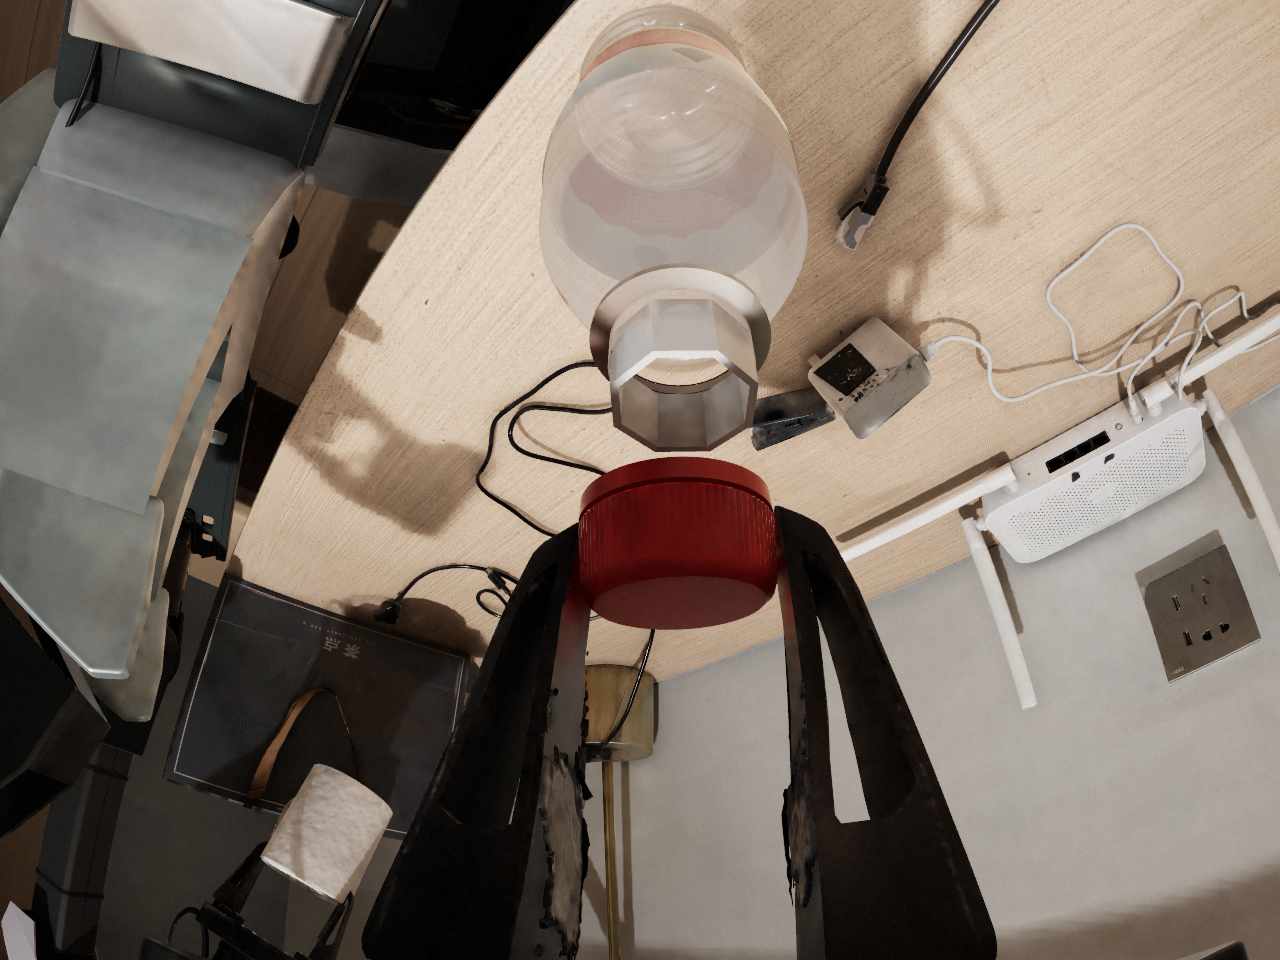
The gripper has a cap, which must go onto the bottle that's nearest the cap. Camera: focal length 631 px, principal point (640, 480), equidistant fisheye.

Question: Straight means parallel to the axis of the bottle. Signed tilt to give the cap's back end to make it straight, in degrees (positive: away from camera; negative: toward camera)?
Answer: -8°
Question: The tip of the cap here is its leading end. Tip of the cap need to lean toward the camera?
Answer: No
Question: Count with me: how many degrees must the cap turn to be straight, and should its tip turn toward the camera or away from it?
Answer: 8 degrees, away from the camera.
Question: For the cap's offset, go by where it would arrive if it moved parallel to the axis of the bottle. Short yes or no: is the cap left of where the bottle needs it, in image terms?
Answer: Yes
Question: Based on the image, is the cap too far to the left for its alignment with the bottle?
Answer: Yes
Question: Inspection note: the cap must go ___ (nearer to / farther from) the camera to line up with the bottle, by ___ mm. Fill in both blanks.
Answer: Nearer to, 8 mm
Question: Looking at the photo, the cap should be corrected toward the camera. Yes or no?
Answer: Yes
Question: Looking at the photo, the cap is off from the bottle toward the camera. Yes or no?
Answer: No
